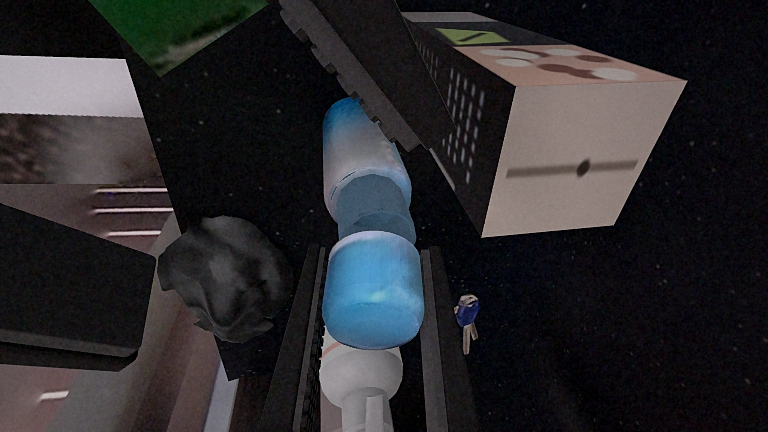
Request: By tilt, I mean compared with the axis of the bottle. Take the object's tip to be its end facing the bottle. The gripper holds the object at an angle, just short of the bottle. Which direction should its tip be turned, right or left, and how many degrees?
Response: Left, 9 degrees
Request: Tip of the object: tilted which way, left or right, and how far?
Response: 9° to the right
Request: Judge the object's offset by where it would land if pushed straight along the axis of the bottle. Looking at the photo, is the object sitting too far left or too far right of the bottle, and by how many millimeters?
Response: Too far left, 3 mm
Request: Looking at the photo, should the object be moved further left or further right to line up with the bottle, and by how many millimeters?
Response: Further right, 3 mm
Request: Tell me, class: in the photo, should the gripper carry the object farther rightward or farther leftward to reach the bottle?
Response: It should carry it farther rightward.
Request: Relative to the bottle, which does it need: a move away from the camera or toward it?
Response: toward
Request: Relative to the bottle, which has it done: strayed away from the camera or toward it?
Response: away
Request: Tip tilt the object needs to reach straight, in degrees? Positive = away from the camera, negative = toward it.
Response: +5°
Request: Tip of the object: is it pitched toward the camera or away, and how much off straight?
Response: Toward, 5°
